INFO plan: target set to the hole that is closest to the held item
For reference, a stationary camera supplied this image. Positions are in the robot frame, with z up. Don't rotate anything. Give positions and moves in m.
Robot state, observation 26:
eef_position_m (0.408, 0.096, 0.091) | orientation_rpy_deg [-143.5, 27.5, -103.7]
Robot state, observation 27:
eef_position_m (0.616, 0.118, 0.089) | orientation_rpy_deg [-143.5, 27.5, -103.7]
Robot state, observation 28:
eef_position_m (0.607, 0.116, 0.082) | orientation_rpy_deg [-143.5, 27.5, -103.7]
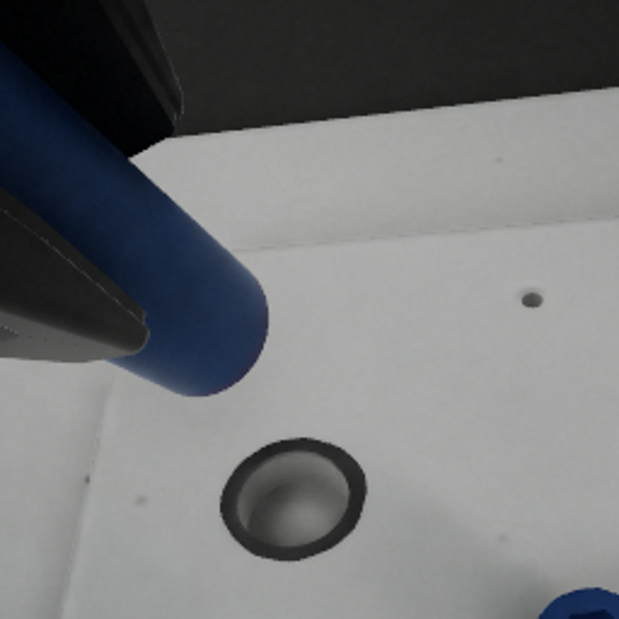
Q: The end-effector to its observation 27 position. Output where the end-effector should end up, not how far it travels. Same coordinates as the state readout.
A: (0.616, 0.118, 0.089)

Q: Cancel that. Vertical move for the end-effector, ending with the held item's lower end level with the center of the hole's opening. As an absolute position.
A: (0.607, 0.116, 0.043)

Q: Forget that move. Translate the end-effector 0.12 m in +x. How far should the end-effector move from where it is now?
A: (0.120, 0.000, 0.000)
